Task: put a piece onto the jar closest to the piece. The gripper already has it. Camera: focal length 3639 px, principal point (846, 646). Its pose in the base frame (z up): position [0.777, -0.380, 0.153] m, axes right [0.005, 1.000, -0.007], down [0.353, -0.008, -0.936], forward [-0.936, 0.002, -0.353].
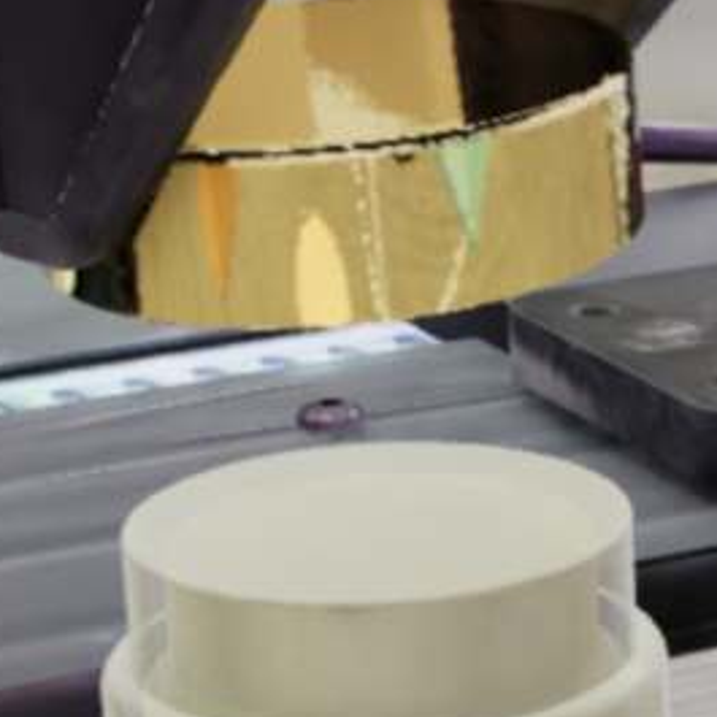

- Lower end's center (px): (345, 231)
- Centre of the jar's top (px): (378, 516)
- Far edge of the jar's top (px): (374, 440)
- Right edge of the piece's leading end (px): (643, 207)
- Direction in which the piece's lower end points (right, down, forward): [0.04, 0.91, 0.40]
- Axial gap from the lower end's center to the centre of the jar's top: 27.3 mm
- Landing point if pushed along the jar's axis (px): (361, 512)
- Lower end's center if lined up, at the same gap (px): (363, 234)
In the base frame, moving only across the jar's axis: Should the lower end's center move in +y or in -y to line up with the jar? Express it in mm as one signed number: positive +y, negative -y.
+1.8
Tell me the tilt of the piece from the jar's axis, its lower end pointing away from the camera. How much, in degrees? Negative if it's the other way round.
+3
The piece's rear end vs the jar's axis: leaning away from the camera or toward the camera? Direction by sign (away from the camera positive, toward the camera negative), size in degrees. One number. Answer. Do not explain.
-3
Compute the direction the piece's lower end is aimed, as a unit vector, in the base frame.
[-0.05, 0.04, -1.00]
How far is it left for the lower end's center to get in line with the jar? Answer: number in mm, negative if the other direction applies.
-1.6
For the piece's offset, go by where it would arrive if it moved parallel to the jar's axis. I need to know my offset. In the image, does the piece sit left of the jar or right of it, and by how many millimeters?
Left of it, 1.6 mm
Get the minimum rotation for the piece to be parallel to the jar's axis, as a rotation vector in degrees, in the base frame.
[-2, -3, 0]
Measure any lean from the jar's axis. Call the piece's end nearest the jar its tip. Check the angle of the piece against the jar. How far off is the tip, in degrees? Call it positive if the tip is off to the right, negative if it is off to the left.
+3°
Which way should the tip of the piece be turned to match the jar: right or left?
Left
